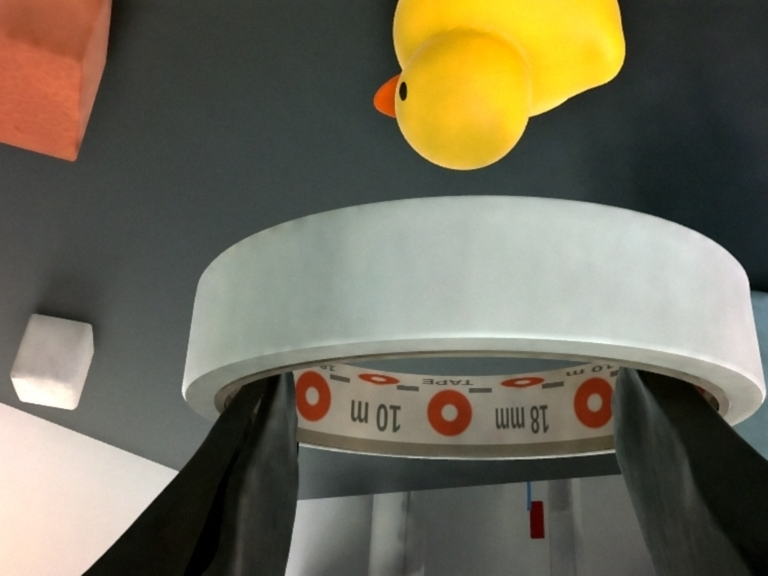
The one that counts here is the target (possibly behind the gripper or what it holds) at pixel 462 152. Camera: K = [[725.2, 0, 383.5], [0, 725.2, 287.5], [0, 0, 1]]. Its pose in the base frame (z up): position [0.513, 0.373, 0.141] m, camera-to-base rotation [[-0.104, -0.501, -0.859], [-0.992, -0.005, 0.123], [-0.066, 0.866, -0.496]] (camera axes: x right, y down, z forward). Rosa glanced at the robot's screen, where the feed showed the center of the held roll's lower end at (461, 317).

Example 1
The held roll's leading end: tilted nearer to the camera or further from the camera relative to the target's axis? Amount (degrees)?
8° nearer
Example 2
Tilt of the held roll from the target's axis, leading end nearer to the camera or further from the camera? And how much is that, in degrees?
8° nearer
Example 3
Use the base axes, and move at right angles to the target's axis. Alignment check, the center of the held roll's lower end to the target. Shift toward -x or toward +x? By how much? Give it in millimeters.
2 mm -x
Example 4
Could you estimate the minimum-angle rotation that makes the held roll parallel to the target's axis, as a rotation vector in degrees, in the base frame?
[-1, 8, 0]
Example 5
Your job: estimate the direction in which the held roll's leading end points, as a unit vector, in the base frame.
[0.14, 0.01, -0.99]
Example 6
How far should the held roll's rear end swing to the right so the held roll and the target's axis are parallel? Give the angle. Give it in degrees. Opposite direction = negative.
-1
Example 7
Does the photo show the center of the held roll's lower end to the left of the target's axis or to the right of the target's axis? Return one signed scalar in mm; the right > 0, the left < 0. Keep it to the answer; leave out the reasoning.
0
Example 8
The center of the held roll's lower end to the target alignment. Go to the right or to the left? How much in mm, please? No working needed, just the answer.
0 mm
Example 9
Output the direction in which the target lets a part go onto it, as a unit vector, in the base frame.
[0.00, 0.00, -1.00]
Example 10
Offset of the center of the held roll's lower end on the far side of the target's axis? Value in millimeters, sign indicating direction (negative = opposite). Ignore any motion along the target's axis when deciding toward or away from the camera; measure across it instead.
-2
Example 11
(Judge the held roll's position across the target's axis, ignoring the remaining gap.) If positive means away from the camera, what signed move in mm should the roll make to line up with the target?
+2 mm
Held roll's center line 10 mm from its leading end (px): (462, 373)
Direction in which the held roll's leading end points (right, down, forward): [0.04, -0.93, 0.37]
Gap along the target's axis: 39 mm
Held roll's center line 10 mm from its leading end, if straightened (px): (461, 370)
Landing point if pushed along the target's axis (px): (464, 144)
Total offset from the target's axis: 2 mm
